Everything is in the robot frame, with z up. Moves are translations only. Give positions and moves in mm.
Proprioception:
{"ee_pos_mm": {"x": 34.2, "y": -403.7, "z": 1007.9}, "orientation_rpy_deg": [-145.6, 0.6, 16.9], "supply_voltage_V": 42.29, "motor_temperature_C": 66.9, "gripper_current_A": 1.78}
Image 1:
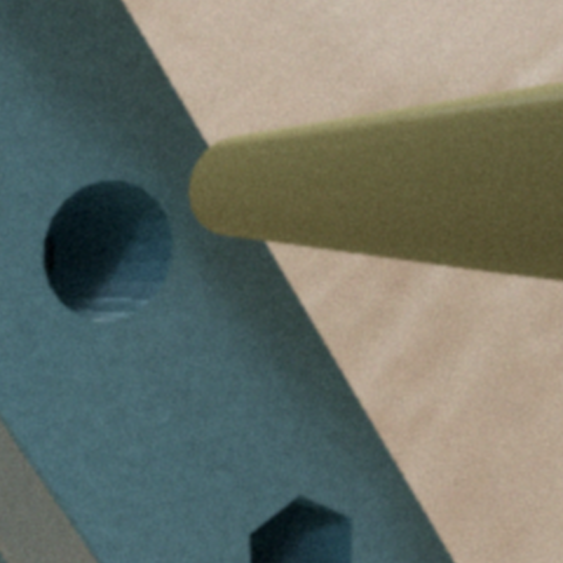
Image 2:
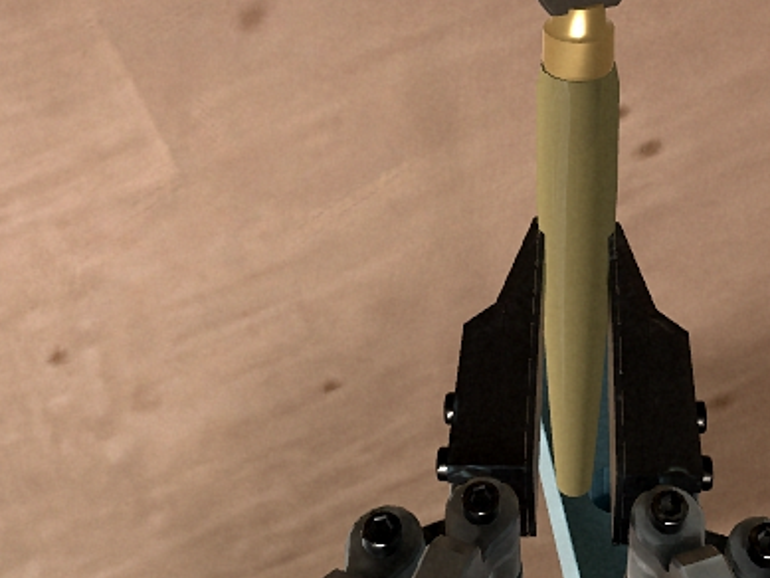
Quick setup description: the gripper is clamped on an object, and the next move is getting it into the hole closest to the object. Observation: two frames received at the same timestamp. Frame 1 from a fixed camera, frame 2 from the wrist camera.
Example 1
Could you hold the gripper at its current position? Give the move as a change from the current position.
{"x": 0.0, "y": 0.0, "z": 0.0}
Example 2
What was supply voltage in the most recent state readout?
42.29 V
